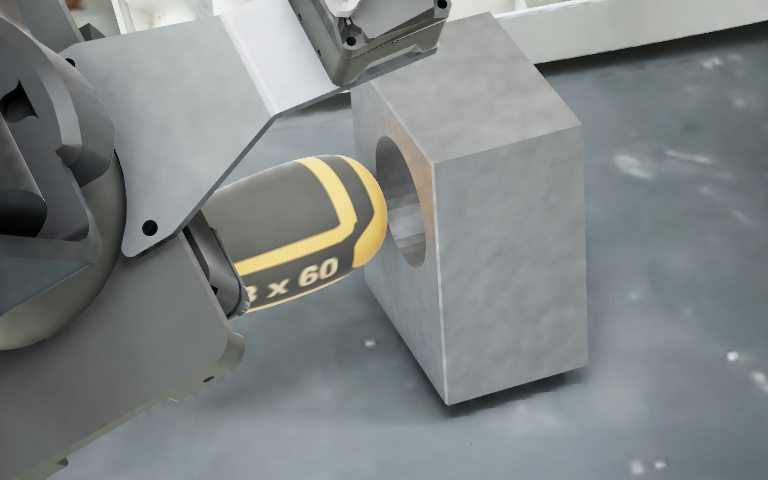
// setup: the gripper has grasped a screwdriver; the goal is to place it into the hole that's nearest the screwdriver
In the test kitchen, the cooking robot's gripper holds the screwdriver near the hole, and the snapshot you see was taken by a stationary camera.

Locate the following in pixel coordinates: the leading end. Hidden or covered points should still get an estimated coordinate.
x=375, y=197
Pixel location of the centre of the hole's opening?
x=400, y=202
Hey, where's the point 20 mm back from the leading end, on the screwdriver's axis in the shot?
x=307, y=222
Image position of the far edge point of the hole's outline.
x=382, y=206
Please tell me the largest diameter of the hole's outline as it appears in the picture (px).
138
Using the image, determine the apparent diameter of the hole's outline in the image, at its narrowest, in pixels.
37
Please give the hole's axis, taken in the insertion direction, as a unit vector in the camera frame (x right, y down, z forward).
[0.93, -0.25, 0.26]
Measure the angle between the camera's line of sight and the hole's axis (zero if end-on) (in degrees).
74
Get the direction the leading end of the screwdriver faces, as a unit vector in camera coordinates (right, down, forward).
[0.84, -0.31, 0.44]
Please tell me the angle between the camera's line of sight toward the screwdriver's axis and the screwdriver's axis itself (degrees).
64
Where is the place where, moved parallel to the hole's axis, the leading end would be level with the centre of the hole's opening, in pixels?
x=382, y=196
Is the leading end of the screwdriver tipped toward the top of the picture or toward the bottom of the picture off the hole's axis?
Up
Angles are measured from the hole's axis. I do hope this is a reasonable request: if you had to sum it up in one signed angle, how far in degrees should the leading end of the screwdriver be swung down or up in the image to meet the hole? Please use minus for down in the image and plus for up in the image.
-5°
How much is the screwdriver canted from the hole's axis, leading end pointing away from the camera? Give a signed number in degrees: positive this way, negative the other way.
11
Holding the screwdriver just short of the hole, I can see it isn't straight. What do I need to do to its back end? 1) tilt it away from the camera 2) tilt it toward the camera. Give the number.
1
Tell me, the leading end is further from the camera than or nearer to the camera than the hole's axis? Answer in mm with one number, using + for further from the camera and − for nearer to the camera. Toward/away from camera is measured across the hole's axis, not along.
15.2
